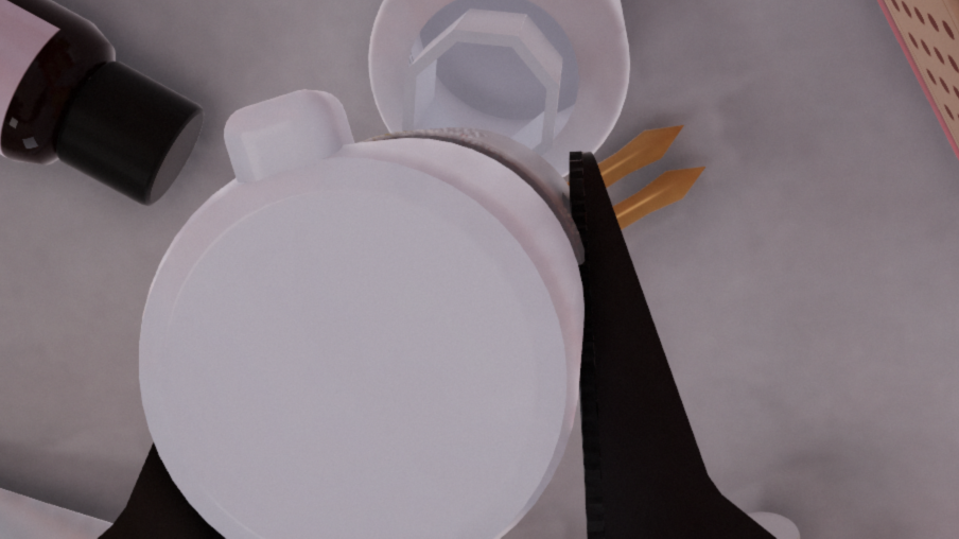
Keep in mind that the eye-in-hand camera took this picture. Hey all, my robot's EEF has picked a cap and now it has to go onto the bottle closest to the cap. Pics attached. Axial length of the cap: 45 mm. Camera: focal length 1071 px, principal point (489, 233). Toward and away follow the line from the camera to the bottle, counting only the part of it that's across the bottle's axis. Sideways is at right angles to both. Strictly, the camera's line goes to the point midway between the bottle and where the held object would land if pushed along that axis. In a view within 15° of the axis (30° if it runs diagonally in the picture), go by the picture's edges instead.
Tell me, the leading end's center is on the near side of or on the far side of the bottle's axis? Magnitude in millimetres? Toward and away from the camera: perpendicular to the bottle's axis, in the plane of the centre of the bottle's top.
Far side, 5 mm
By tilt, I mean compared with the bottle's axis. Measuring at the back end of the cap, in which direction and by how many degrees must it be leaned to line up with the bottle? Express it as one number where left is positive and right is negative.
-5°
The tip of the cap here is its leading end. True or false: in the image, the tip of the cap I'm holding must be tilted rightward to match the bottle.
False
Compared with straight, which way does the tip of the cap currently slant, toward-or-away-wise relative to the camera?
Away from the camera
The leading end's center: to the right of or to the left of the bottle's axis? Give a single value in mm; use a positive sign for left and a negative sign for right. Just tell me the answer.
-4
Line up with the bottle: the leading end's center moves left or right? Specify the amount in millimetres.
Left, 4 mm
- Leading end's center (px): (459, 261)
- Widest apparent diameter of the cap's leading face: 268 px
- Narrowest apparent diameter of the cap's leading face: 262 px
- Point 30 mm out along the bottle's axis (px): (448, 178)
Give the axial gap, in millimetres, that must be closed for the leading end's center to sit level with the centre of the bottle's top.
Hard to tell from nearly end-on: roughly 32 to 46 mm. A side view would help.
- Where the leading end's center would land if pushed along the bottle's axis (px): (493, 158)
